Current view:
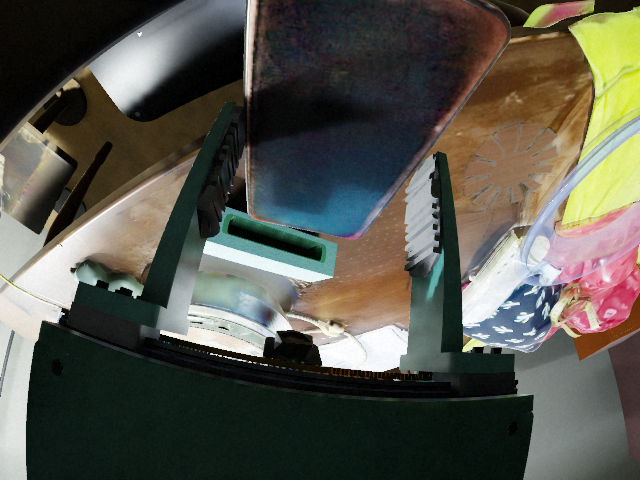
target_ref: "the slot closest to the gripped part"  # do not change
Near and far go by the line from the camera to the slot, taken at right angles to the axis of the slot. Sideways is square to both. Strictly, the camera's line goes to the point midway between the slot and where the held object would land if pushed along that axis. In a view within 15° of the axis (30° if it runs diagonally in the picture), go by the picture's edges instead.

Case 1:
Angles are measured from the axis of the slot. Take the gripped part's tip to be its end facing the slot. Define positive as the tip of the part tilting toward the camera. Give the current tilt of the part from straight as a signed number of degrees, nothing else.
-12
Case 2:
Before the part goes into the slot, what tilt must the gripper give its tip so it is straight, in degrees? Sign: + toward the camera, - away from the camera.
+12°
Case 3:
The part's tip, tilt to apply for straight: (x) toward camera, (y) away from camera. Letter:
x
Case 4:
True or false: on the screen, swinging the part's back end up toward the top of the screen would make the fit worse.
True
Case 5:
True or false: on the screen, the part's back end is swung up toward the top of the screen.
True
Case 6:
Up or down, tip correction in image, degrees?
Up 17°
